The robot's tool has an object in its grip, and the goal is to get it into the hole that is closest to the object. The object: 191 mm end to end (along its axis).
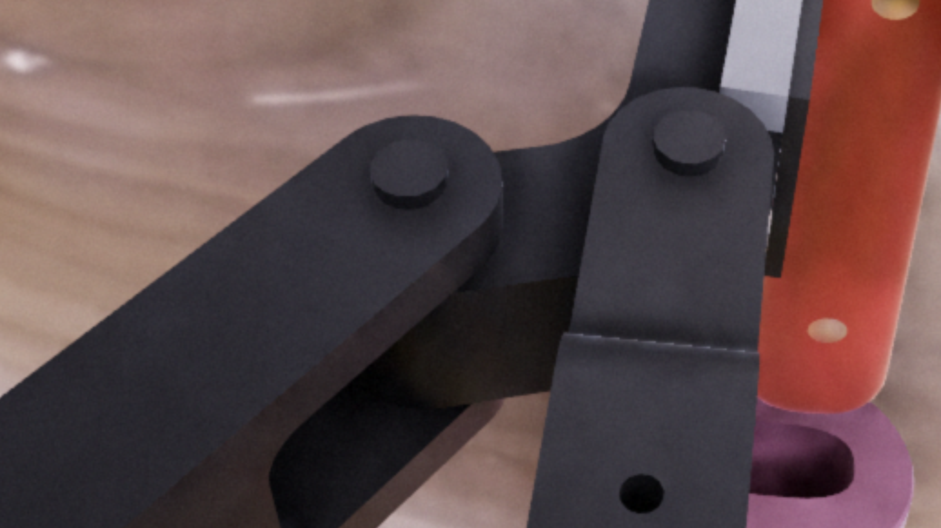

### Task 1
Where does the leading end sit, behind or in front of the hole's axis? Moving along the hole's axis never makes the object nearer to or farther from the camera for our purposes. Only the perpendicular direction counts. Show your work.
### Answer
Leading end at [807, 393], hole at [776, 458]
Gap along the axis ≈ 6.4 mm
Pushed straight in, it lands at [799, 431]
Its miss has a component of 31.3 px away from the viewer
Scale that way ≈ 5.88 px/mm
Offset = 31.3 / 5.88 = 5.3 mm
Answer: behind
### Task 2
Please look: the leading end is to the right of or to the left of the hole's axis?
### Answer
right
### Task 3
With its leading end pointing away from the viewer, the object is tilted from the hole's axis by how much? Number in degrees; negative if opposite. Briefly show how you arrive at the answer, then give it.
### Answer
If it were straight, the object would be seen about 47° from end-on
It's seen about 36° from end-on
Its rear end leans 47 - 36 = 11° toward the viewer, so its leading end points away from the viewer
Answer: 11
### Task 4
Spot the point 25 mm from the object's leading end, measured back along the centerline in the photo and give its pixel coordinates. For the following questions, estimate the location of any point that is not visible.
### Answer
[835, 260]
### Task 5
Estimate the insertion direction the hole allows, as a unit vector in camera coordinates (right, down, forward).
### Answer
[-0.17, 0.80, 0.57]
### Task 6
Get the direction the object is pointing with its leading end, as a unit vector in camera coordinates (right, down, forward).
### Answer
[-0.14, 0.68, 0.72]
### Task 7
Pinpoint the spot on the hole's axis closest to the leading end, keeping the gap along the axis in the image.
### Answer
[784, 420]
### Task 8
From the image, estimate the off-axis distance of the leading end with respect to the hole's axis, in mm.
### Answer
5.7 mm
